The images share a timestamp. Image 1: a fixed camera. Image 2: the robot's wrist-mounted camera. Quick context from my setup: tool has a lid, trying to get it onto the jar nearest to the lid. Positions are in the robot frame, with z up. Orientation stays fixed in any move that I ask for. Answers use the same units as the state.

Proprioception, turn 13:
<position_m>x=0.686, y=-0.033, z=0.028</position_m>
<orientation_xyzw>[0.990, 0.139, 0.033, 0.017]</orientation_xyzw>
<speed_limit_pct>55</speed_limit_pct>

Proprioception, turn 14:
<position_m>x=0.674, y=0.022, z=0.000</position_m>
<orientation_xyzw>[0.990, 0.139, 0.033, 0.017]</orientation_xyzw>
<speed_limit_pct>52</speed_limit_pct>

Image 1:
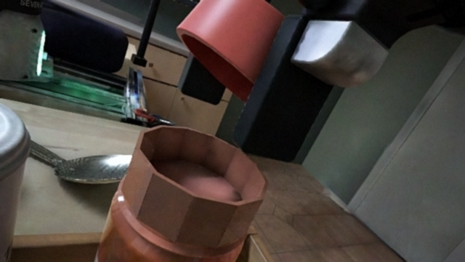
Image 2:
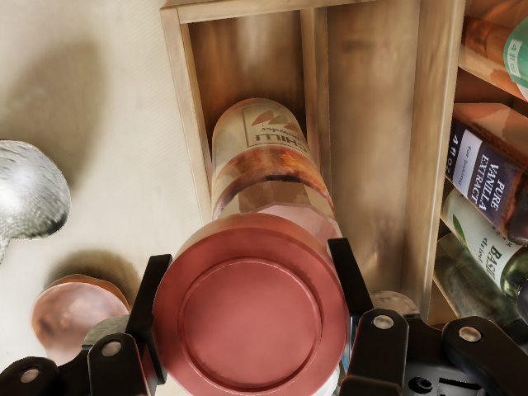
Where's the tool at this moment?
x=0.674, y=0.022, z=0.000
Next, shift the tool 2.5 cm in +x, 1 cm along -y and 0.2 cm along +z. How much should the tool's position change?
x=0.025, y=-0.010, z=0.002
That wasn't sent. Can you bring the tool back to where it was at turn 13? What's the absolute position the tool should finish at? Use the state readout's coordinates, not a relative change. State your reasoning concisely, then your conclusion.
Now at x=0.674, y=0.022, z=0.000
Move by x=0.012, y=-0.055, z=0.028
x: 0.674 + 0.012 = 0.686
y: 0.022 - 0.055 = -0.033
z: 0.000 + 0.028 = 0.028
So: x=0.686, y=-0.033, z=0.028
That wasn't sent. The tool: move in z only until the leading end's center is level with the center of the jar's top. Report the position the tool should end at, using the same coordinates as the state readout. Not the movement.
x=0.674, y=0.022, z=-0.027
